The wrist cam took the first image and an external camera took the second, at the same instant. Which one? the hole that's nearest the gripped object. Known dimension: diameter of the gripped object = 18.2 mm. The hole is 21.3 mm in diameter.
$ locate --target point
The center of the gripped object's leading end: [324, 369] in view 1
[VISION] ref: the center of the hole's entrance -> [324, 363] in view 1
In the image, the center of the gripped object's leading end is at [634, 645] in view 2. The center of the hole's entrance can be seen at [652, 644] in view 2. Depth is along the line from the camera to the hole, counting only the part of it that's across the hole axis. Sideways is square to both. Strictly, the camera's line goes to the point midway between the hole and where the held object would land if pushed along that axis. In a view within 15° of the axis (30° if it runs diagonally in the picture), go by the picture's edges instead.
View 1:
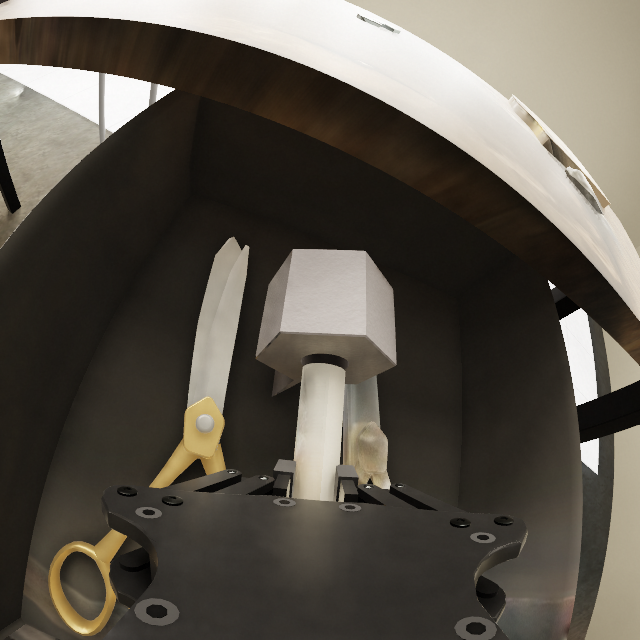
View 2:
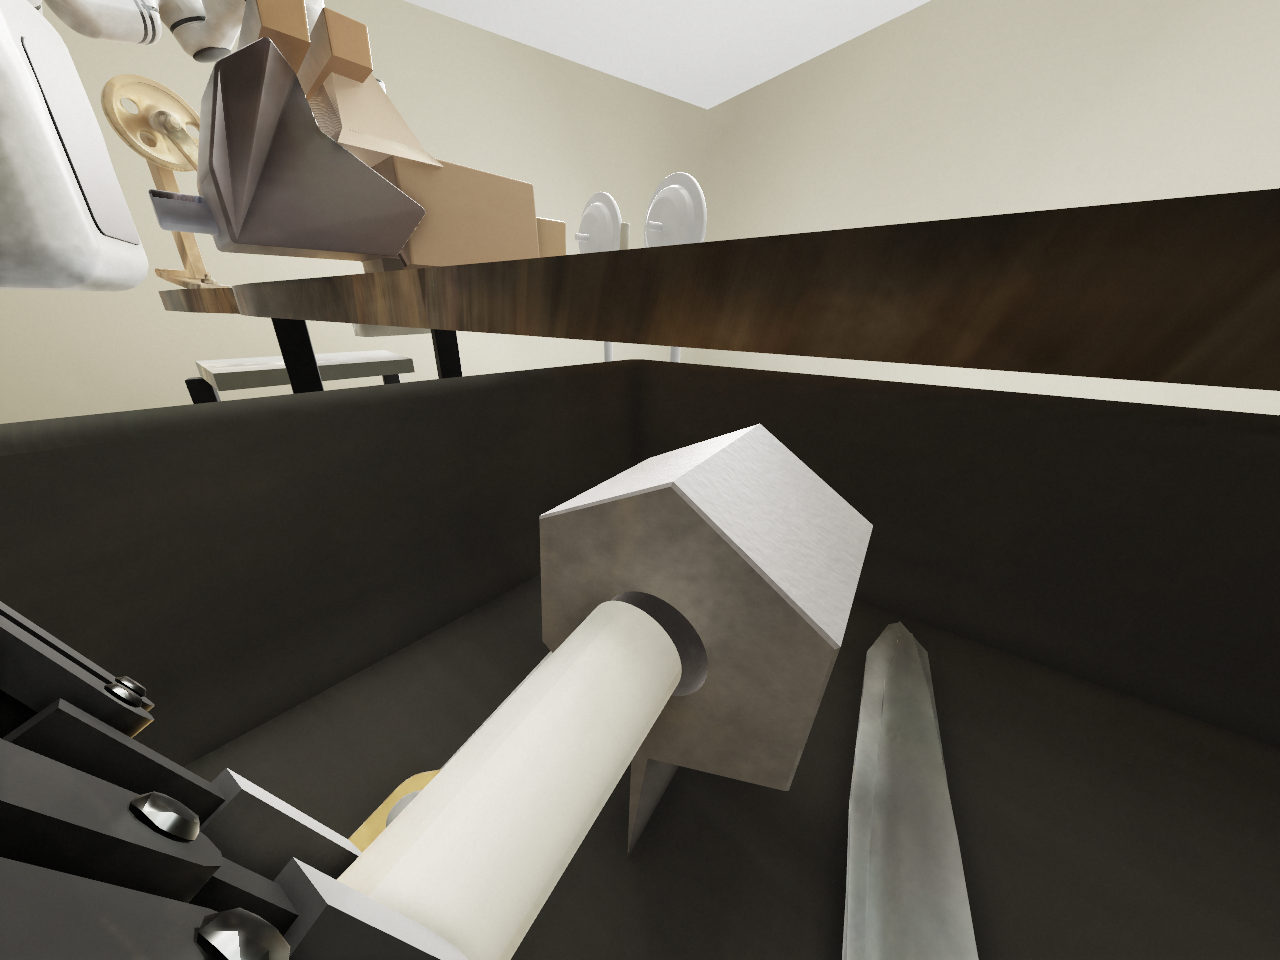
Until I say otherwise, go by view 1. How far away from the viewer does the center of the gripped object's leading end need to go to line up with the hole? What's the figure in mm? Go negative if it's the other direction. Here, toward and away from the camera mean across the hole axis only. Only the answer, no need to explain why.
2.5
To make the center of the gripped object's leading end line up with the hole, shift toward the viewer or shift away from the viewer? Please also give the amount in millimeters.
2.5 mm away
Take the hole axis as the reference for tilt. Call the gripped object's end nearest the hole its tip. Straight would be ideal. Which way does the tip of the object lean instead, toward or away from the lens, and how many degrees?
Toward the lens, 4.0°
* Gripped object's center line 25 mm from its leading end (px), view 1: [319, 428]
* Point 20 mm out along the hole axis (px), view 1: [321, 407]
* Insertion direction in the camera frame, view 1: [0.07, -0.86, 0.50]
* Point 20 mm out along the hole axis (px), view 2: [578, 732]
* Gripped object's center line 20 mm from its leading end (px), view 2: [554, 747]
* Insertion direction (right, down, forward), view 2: [0.54, -0.31, 0.78]
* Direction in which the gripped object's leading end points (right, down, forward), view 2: [0.52, -0.38, 0.77]
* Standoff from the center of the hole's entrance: 4.0 mm
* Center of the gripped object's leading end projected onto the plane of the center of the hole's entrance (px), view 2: [647, 631]
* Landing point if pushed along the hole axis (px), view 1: [324, 361]
